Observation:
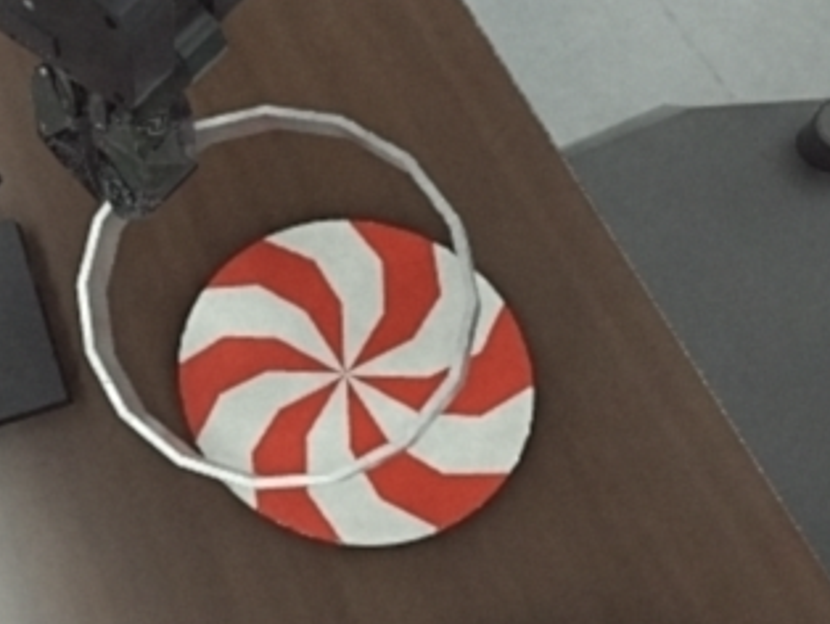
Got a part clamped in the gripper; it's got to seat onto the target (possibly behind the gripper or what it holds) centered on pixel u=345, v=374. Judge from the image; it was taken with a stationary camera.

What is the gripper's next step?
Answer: Swing the part's top 10° to the right and 7° toward the top of the picture, pivoting on its bottom. Move the part 22.4 mm to the right and 24.1 mm toward the bottom of the picture. Then slide it straight on.
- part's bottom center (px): [273, 298]
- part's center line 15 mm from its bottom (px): [264, 294]
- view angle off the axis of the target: 11°
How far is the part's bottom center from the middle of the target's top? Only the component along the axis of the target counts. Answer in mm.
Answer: Hard to tell when looking along the axis: probably 32 to 82 mm. A look from the side would help.
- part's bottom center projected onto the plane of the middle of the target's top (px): [279, 322]
